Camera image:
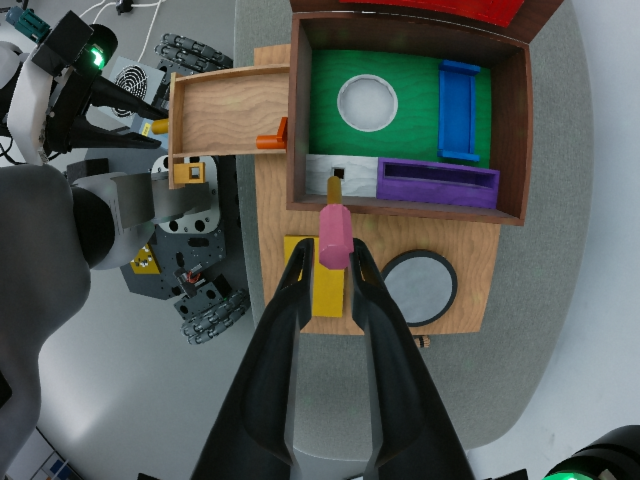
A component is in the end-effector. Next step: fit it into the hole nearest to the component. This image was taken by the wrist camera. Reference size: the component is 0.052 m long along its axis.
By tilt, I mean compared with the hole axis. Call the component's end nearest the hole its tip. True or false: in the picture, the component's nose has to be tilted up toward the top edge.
False
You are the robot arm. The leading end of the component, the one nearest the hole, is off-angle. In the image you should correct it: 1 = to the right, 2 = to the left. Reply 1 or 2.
1
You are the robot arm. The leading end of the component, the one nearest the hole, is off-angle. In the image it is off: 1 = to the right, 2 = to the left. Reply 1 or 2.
2
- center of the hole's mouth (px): (338, 174)
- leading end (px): (333, 178)
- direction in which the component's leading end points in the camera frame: [0.03, -0.65, 0.76]
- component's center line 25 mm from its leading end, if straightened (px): (329, 183)
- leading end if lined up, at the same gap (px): (333, 178)
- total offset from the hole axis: 0 mm
